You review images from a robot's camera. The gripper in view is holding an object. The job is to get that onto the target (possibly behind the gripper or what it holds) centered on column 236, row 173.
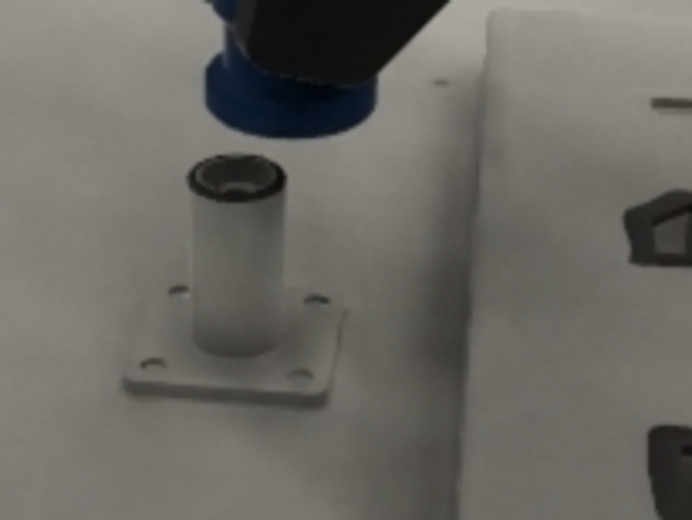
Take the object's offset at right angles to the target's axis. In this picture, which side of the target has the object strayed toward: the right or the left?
It has strayed toward the right.

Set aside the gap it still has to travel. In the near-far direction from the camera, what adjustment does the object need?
Move it nearer the camera.
